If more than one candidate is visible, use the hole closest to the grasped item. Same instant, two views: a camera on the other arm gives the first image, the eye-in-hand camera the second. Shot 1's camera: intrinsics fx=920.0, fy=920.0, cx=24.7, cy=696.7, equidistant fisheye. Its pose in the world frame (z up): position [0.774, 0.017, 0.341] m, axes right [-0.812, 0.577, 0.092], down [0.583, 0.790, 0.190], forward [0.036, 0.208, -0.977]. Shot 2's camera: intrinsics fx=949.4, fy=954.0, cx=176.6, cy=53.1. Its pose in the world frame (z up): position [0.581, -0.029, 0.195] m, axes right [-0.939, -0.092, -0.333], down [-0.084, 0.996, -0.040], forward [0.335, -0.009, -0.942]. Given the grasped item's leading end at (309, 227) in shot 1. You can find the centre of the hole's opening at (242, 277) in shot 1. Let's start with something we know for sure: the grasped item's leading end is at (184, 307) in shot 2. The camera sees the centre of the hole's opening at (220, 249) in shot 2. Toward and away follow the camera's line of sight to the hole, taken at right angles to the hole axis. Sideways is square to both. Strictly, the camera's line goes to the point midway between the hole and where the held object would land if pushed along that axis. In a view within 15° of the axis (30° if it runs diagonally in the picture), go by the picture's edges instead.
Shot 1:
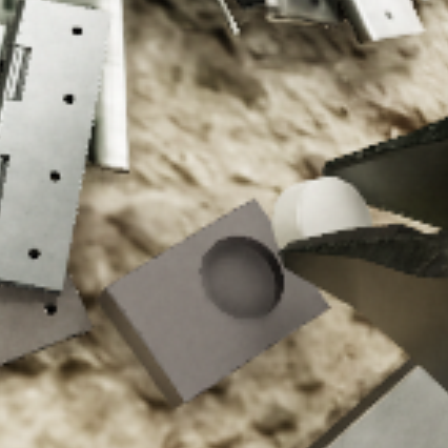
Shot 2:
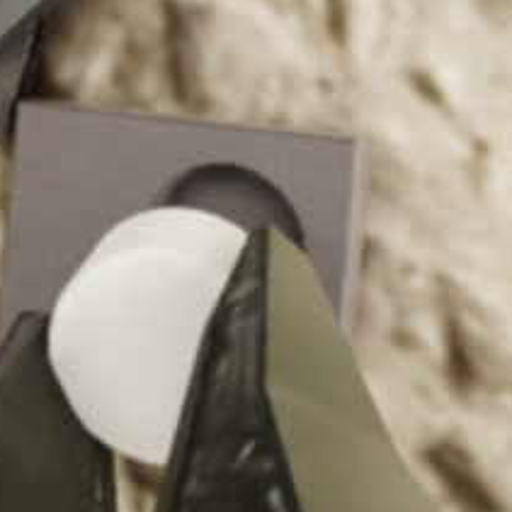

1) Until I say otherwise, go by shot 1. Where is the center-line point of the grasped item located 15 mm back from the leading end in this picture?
(337, 222)

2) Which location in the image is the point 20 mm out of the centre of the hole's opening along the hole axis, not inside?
(260, 263)

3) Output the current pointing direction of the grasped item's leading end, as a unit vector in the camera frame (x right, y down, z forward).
[-0.33, -0.30, 0.90]

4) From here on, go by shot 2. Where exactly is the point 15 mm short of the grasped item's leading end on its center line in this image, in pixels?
(158, 362)

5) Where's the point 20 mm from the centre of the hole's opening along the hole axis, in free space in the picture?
(186, 267)

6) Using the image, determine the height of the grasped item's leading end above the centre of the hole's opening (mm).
47.6 mm

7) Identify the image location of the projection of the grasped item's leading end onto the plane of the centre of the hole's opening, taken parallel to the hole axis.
(267, 253)

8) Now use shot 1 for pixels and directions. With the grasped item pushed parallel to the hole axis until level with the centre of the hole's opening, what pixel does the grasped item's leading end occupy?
(260, 264)

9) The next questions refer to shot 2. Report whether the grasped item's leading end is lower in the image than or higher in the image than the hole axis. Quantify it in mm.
lower, 5.0 mm

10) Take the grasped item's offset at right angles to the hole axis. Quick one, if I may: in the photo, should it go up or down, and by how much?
Up, 5.0 mm

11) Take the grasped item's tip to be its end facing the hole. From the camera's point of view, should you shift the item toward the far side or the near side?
The far side

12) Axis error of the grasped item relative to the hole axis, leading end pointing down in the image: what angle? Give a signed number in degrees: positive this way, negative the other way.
-15

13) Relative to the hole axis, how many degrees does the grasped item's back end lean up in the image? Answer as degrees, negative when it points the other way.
-15

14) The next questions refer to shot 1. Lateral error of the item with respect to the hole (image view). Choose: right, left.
Right

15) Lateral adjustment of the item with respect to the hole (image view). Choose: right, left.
Left
